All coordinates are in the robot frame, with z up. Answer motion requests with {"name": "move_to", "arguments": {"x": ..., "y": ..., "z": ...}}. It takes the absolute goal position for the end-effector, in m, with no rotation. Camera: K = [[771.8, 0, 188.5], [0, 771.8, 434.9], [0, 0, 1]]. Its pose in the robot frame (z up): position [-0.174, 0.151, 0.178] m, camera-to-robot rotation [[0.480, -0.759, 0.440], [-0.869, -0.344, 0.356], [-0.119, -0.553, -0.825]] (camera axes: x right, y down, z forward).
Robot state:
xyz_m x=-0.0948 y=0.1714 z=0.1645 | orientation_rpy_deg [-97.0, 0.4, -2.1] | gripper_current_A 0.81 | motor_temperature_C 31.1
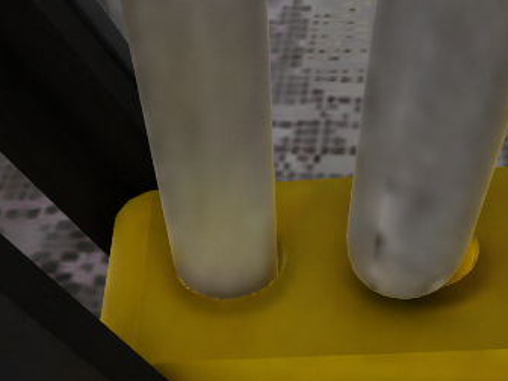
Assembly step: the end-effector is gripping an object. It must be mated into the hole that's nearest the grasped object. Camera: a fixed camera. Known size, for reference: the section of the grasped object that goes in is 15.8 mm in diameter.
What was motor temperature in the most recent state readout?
31.1 C
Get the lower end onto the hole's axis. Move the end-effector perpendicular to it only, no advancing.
{"name": "move_to", "arguments": {"x": -0.0882, "y": 0.1711, "z": 0.1645}}
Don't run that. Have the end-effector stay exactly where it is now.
{"name": "move_to", "arguments": {"x": -0.0948, "y": 0.1714, "z": 0.1645}}
